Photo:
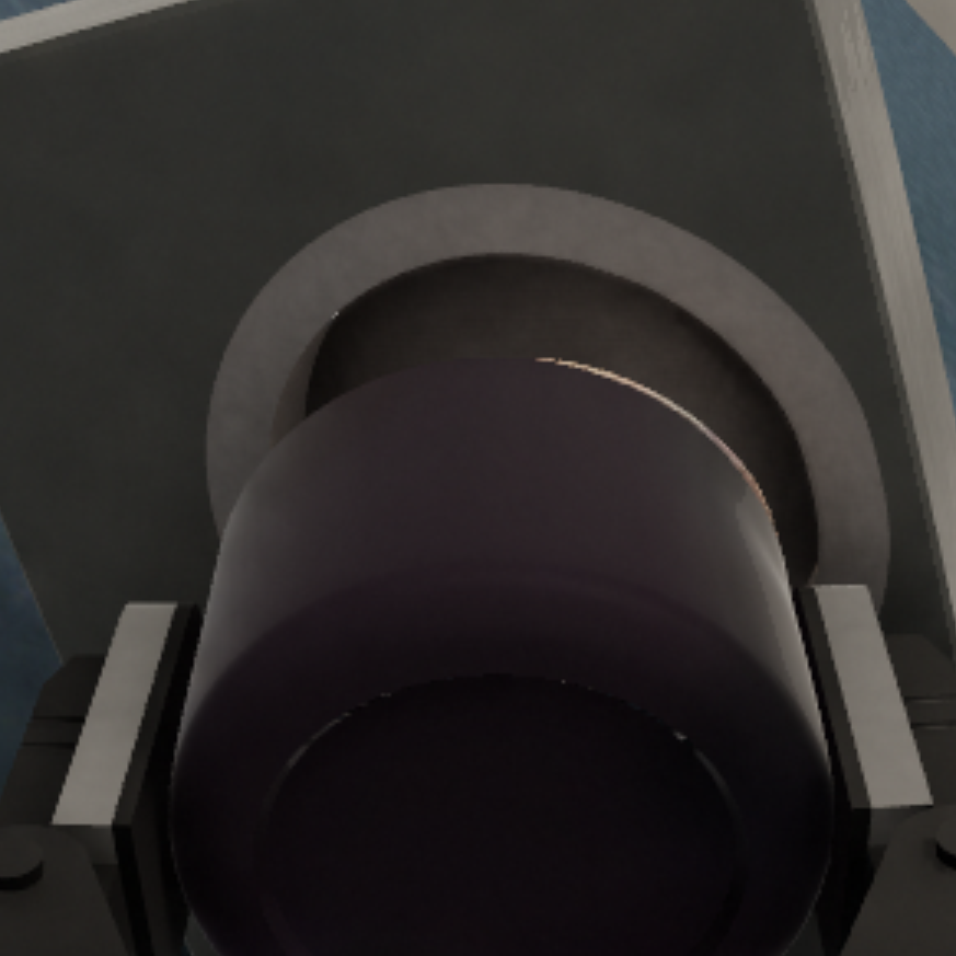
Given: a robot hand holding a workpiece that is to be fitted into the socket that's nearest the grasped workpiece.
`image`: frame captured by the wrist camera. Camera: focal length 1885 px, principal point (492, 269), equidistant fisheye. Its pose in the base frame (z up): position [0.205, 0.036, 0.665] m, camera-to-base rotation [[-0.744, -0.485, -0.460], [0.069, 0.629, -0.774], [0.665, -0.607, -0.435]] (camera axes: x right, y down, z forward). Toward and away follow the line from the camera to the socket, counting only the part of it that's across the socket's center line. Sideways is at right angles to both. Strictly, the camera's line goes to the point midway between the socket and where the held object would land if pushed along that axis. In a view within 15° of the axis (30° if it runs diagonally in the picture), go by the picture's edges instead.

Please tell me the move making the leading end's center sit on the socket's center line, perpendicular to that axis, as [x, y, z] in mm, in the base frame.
[2.3, -1.1, 3.4]

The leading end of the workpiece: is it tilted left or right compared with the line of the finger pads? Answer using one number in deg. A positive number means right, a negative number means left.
0

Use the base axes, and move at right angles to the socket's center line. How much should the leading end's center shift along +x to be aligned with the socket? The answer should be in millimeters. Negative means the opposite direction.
+2.3

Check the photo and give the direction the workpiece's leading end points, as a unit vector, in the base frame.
[-0.25, -0.95, -0.17]

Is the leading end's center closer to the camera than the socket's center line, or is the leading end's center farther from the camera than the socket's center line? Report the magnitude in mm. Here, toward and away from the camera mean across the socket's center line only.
Farther, 4.1 mm

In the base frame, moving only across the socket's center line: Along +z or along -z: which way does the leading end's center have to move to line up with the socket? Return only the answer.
+z

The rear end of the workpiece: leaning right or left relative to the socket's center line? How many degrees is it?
Right, 14 degrees

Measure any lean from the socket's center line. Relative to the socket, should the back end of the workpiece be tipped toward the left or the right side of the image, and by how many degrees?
Toward the left side, 14 degrees

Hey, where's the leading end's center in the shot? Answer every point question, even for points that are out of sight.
(505, 604)

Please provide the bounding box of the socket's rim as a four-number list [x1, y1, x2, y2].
[269, 254, 818, 751]

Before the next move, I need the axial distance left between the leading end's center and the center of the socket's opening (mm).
10.7 mm

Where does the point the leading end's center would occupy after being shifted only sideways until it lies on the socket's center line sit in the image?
(509, 569)

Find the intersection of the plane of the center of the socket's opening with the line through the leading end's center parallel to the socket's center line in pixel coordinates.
(530, 553)
